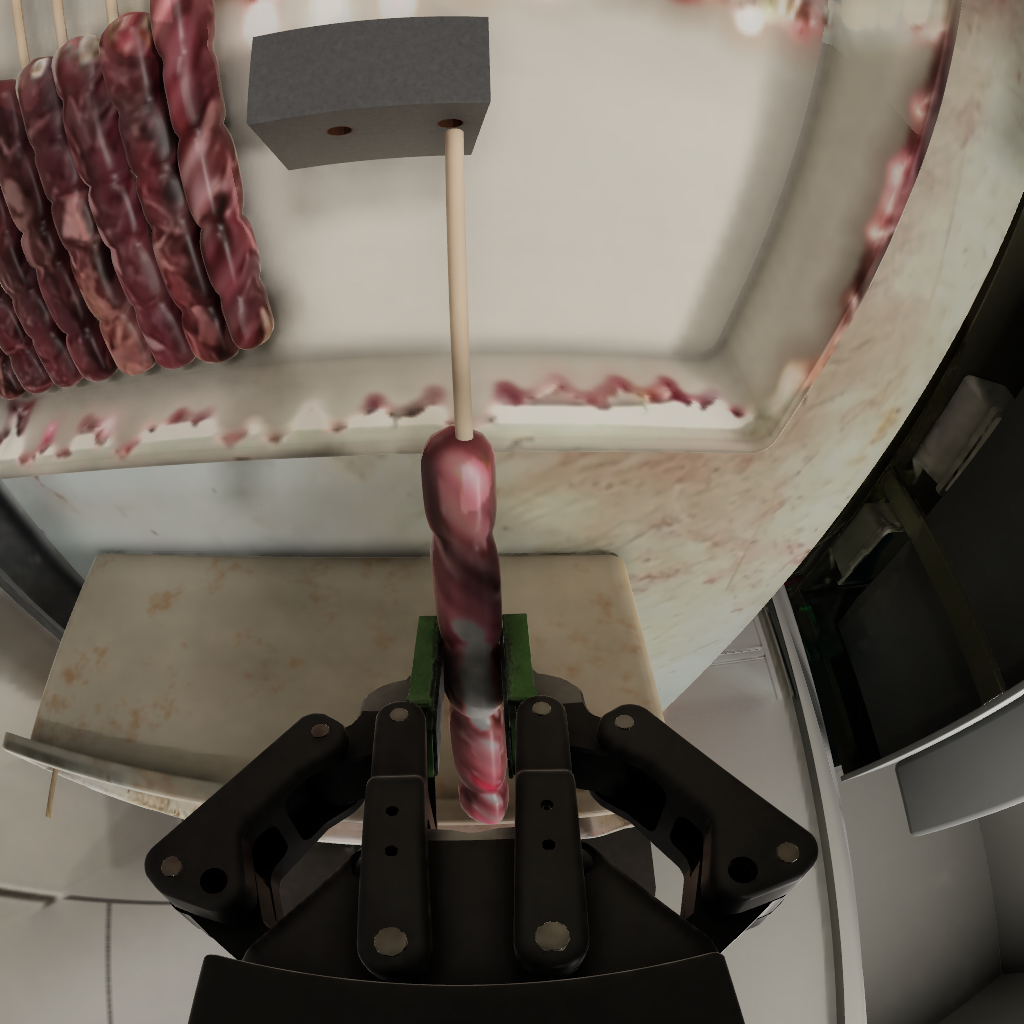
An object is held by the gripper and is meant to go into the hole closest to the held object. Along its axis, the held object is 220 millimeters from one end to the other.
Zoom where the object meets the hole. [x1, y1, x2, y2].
[360, 60, 530, 230]
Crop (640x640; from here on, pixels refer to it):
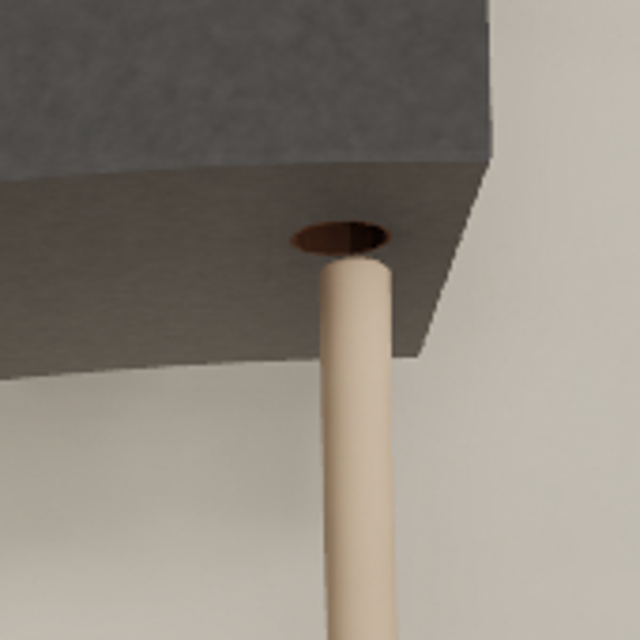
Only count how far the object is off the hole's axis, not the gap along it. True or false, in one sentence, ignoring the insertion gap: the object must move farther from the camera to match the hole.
True, it must move farther from the camera.
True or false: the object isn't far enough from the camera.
True
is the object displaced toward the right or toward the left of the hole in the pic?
toward the right
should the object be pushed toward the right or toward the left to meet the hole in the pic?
toward the left
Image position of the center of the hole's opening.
(341, 238)
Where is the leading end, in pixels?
(354, 266)
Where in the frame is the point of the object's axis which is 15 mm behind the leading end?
(358, 493)
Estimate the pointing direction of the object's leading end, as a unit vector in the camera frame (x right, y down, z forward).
[-0.02, -0.92, -0.38]
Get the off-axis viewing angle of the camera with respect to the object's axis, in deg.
70°
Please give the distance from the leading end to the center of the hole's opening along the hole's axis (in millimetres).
3 mm
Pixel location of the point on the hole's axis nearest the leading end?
(341, 278)
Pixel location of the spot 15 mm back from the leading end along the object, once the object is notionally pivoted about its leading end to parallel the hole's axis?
(359, 492)
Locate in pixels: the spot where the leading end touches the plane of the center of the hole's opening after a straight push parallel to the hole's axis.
(353, 225)
